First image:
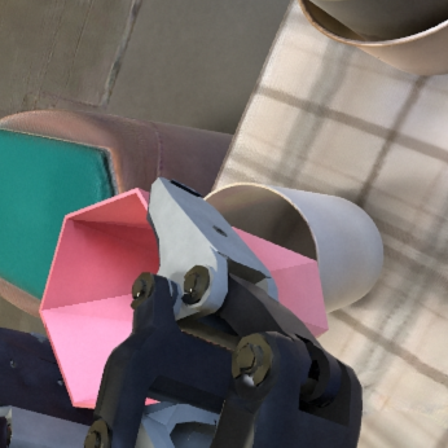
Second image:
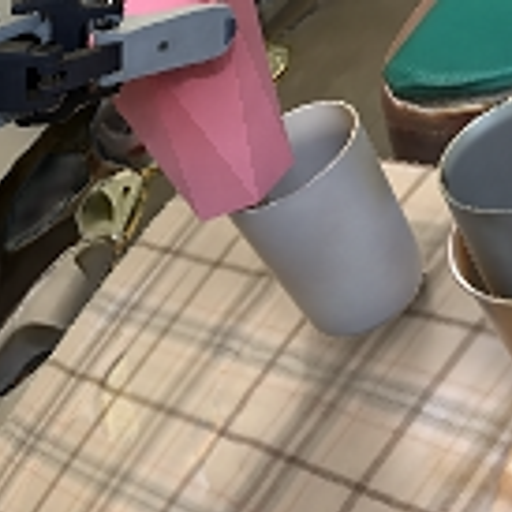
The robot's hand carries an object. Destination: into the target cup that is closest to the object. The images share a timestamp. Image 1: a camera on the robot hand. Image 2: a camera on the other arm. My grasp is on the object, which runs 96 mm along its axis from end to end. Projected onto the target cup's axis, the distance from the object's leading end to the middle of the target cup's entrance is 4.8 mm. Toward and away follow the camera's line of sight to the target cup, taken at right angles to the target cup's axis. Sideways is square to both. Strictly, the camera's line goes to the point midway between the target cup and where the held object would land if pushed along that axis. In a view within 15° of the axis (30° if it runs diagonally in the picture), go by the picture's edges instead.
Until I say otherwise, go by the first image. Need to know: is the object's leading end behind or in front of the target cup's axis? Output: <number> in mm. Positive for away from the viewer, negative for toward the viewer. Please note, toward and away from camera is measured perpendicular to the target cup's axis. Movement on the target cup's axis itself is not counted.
-12.2

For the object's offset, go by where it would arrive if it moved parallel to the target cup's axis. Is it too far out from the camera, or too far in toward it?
Too far in toward the camera, 12.2 mm.

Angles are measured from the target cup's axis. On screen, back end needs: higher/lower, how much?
Lower, 6°

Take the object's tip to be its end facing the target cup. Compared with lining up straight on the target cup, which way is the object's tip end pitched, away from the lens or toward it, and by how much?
Toward the lens, 3°

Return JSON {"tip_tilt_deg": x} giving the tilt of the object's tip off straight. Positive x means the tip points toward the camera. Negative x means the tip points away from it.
{"tip_tilt_deg": 3}

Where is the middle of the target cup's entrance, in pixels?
(242, 259)

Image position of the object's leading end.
(269, 300)

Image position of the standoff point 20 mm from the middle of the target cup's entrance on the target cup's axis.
(219, 261)

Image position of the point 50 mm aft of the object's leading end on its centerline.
(198, 300)

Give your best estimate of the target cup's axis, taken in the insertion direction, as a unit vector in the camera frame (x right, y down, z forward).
[0.70, 0.02, 0.71]

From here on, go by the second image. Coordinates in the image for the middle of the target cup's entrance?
(285, 154)

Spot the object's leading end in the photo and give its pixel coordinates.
(238, 180)

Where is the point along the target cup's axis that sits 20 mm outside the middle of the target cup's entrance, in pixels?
(266, 123)

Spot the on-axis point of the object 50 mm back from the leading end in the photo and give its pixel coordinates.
(199, 93)

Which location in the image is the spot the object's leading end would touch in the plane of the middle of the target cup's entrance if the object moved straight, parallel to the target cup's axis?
(243, 187)

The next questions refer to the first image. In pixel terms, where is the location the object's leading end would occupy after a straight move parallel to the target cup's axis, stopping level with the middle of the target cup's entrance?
(275, 299)

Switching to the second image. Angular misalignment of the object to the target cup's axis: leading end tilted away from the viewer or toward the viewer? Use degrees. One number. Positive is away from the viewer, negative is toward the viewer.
0
